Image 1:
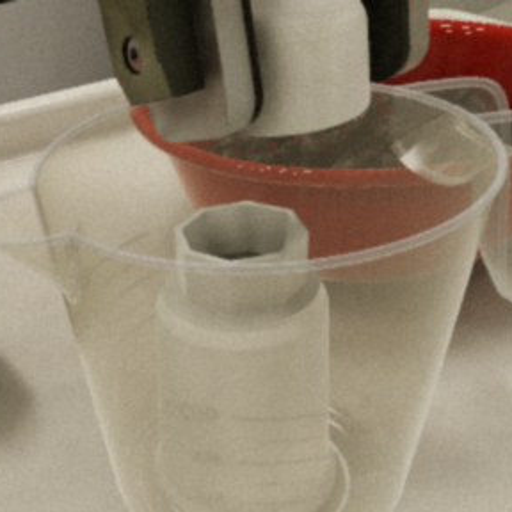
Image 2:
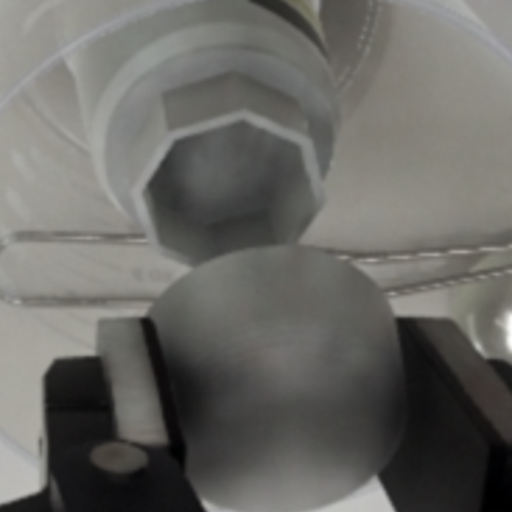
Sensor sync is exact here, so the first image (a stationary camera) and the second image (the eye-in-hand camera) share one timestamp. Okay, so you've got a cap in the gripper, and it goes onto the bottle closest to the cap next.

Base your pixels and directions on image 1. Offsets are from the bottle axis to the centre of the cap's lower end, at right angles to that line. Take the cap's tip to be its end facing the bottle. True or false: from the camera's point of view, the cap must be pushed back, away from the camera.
True
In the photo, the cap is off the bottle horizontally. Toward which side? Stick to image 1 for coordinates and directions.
The right side
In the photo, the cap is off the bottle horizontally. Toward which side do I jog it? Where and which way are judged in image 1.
The left side
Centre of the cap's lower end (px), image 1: [270, 102]
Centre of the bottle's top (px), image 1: [239, 230]
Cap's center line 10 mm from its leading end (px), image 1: [271, 40]
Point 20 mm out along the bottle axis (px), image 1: [237, 131]
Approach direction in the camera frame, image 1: [0.11, 0.79, 0.60]
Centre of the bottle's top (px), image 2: [228, 196]
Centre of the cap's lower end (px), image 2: [263, 354]
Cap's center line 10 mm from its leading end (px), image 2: [276, 407]
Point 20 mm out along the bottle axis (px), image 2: [247, 281]
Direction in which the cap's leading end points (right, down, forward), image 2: [0.03, -0.61, 0.79]
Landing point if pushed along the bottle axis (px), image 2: [236, 237]
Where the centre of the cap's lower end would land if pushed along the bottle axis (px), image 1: [269, 238]
